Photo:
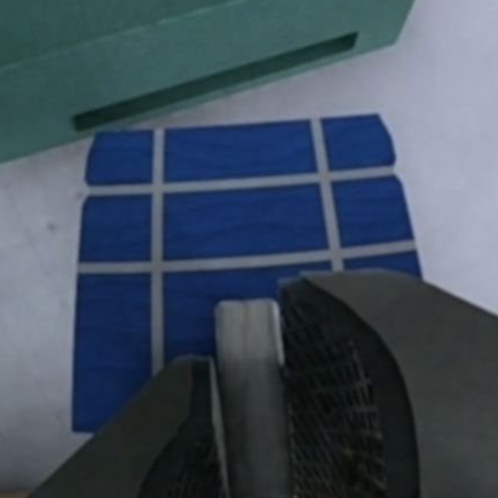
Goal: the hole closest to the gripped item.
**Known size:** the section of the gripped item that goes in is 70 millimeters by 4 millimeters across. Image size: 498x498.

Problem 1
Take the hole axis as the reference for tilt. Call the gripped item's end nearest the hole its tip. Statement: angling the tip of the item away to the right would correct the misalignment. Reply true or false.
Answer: false
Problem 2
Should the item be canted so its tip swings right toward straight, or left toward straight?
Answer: Left
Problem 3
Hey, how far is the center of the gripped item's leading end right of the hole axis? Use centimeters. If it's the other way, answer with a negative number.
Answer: 0.04
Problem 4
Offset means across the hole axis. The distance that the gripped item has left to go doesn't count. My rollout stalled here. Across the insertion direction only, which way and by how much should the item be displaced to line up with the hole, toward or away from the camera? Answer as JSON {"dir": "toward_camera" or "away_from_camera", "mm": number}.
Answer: {"dir": "away_from_camera", "mm": 1.9}
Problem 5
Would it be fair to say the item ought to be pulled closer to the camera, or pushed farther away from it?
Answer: pushed
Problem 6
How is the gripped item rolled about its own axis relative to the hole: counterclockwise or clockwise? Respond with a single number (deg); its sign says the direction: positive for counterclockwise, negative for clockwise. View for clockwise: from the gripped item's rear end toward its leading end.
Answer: 1.1
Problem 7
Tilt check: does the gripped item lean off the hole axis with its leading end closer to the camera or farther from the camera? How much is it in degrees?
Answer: farther, 12.6°
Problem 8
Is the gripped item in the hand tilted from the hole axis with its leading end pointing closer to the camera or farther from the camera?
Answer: farther
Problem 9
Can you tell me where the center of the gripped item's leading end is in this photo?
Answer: (237, 127)
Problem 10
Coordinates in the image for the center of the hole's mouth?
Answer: (218, 81)
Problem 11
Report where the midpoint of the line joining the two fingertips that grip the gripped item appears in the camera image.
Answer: (249, 366)
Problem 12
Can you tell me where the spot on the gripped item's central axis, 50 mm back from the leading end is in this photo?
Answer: (252, 342)
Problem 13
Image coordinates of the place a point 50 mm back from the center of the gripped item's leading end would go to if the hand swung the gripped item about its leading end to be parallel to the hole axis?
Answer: (318, 332)
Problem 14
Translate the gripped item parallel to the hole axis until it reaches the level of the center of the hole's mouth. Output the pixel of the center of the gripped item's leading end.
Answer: (218, 77)
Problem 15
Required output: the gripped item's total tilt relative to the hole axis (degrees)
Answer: 19.1°
